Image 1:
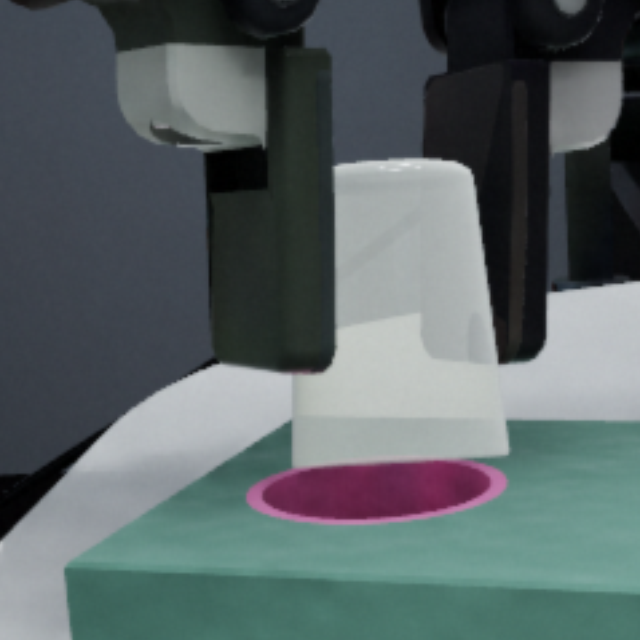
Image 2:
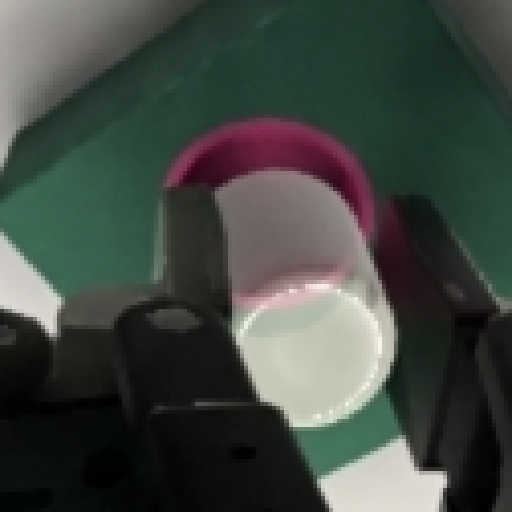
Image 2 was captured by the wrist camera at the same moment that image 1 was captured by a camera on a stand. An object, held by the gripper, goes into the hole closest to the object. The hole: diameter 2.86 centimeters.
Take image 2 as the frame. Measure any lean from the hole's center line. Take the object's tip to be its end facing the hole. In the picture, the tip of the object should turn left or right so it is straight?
right
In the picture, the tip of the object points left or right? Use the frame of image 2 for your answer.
left
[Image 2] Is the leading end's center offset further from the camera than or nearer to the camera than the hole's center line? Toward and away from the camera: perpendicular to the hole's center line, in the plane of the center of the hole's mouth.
Further
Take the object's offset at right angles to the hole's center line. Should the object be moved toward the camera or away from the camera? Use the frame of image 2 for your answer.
toward the camera
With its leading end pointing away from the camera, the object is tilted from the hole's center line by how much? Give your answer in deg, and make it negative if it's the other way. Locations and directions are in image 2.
11
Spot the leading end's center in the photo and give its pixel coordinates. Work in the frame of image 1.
(400, 461)
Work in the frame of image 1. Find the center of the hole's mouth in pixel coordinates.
(376, 487)
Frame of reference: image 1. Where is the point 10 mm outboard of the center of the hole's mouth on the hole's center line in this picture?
(371, 409)
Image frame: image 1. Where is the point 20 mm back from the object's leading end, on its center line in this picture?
(391, 299)
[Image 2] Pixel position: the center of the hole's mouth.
(265, 217)
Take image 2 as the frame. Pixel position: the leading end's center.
(272, 254)
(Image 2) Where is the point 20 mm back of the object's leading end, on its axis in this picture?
(292, 304)
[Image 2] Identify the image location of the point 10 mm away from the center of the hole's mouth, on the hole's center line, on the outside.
(265, 251)
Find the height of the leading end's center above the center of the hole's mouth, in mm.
3.8 mm
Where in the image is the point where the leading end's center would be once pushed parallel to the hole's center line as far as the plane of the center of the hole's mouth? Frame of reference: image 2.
(272, 241)
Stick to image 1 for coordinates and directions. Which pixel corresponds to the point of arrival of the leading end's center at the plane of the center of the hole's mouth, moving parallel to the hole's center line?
(402, 491)
